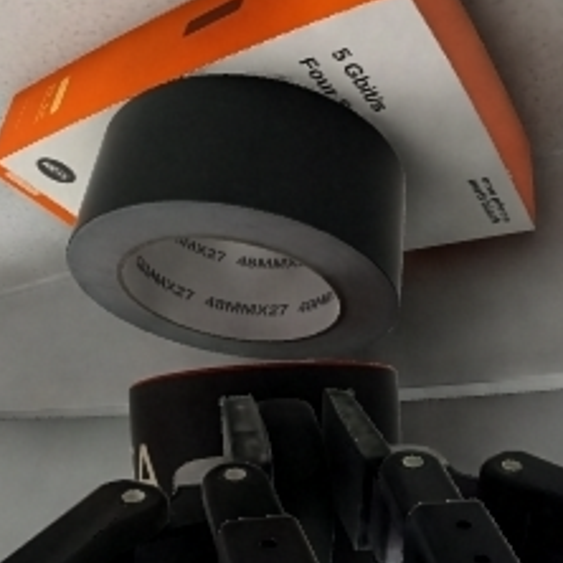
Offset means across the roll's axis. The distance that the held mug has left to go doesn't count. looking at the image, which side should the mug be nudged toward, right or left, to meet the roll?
left
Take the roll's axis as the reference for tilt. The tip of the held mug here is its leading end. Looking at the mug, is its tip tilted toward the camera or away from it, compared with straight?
toward
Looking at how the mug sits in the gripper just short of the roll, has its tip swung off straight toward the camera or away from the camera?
Its tip has swung 11° toward the camera.
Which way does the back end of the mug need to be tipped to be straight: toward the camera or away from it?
The back end needs to be tipped toward the camera.
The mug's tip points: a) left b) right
a
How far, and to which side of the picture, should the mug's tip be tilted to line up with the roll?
14° to the right
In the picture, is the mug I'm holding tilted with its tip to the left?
Yes
